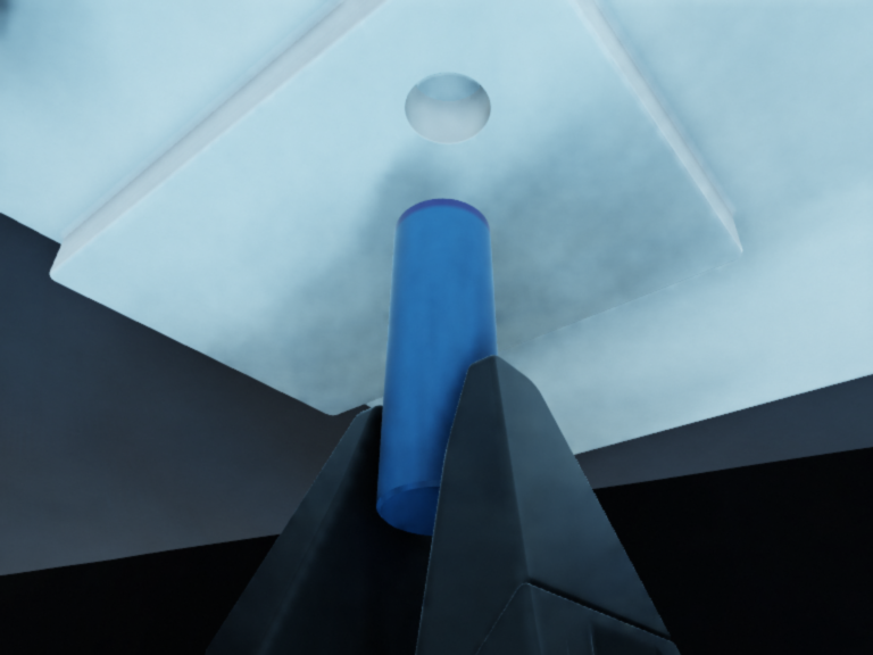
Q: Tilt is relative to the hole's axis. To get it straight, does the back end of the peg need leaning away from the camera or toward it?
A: Away from the camera
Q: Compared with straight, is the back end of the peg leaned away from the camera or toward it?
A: Toward the camera
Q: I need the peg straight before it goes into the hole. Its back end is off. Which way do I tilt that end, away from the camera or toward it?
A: Away from the camera.
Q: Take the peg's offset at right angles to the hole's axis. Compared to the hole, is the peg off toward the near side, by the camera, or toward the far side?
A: Toward the near side, 2.0 mm.
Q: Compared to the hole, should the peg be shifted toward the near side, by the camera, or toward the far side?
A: Toward the far side, 2.0 mm.
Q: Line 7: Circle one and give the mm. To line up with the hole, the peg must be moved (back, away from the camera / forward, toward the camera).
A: Back, away from the camera, 2.0 mm
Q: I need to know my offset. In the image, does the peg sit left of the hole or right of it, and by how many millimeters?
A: Left of it, 0.6 mm
